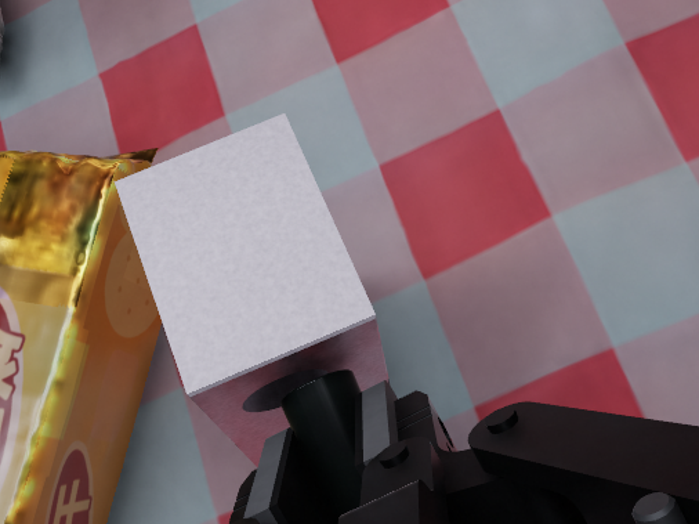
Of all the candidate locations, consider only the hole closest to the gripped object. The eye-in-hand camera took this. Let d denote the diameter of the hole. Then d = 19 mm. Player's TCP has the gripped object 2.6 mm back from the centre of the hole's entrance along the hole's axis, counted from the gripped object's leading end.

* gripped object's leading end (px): [316, 386]
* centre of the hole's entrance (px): [285, 391]
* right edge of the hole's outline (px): [328, 373]
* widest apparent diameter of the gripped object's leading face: 79 px
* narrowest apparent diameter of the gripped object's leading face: 17 px
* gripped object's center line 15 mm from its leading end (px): [345, 455]
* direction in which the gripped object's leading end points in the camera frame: [-0.40, -0.85, 0.35]
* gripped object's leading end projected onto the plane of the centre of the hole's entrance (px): [311, 375]
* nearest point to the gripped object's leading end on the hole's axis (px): [290, 402]
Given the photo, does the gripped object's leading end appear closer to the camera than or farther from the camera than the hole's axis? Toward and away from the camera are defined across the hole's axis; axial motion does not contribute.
closer
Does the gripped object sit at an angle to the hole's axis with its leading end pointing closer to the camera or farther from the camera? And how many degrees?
4° closer
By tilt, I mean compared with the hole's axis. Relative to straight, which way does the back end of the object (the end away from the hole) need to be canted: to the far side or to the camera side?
Camera side
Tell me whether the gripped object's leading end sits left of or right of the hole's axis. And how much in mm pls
6.1 mm right
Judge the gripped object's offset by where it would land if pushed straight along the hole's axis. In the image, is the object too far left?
No
